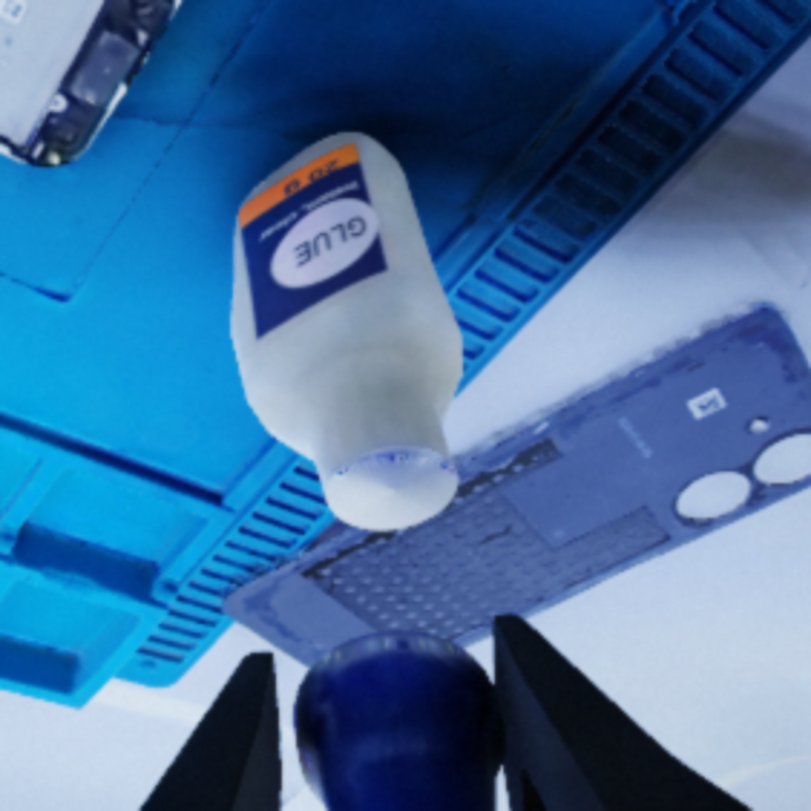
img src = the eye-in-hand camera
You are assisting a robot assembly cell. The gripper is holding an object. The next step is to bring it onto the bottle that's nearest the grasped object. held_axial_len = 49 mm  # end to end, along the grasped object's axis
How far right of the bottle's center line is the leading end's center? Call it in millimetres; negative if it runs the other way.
-4.3
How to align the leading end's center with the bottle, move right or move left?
Right
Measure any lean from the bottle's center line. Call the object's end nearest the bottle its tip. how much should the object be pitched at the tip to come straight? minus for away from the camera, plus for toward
+18°
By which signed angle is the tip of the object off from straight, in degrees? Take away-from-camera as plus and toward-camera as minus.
+18°
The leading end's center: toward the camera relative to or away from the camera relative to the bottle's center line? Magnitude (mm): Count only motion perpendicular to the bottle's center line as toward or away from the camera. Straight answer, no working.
Away, 4.8 mm
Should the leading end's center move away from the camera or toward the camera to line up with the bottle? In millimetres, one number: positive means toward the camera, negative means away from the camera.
+4.8
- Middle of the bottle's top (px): [391, 491]
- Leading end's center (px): [394, 707]
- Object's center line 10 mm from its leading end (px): [407, 786]
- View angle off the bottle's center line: 51 degrees
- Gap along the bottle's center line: 25.1 mm
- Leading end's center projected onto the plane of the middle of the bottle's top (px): [364, 519]
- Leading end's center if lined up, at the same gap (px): [428, 677]
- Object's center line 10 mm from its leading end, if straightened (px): [409, 805]
